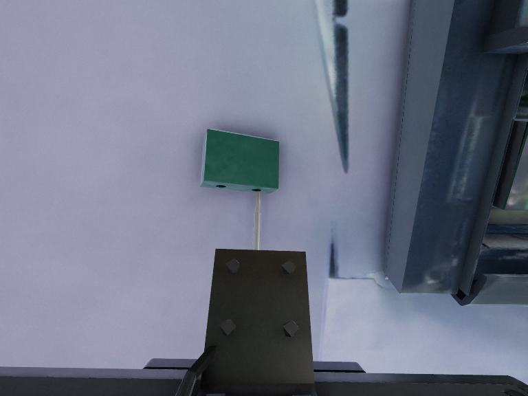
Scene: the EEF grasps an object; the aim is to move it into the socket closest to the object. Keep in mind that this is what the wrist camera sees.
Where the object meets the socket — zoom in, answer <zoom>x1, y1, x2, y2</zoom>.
<zoom>200, 160, 300, 260</zoom>
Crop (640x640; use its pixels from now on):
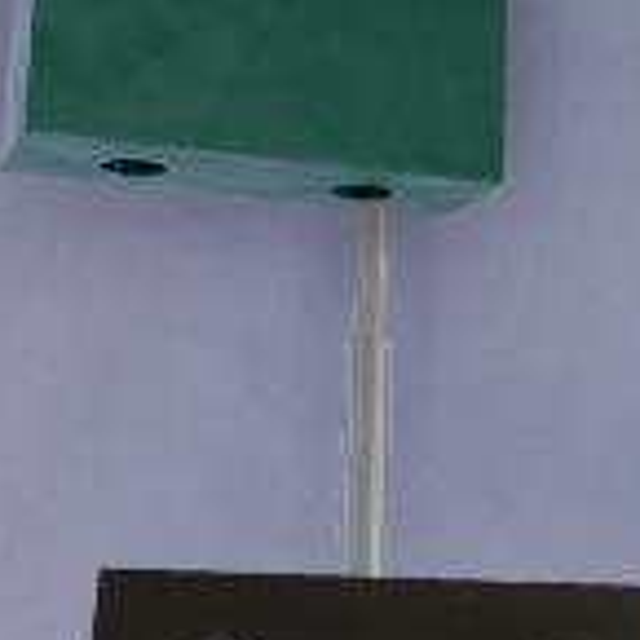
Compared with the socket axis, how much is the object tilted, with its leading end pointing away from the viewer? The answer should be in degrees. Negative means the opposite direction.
13
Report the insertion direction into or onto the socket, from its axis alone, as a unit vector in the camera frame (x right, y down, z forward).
[0.02, -0.98, 0.21]
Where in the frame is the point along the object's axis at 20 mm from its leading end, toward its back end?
(367, 383)
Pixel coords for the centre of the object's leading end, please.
(373, 206)
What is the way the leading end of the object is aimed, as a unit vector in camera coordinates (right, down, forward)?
[0.02, -0.91, 0.42]
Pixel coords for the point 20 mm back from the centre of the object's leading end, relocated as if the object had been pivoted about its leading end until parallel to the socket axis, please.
(368, 393)
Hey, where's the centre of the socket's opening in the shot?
(361, 192)
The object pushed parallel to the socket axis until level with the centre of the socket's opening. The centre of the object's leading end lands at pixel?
(374, 197)
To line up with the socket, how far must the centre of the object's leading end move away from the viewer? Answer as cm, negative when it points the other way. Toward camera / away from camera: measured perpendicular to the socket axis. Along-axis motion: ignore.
-0.20
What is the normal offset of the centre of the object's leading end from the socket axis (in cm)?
0.24
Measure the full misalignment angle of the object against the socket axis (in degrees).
13
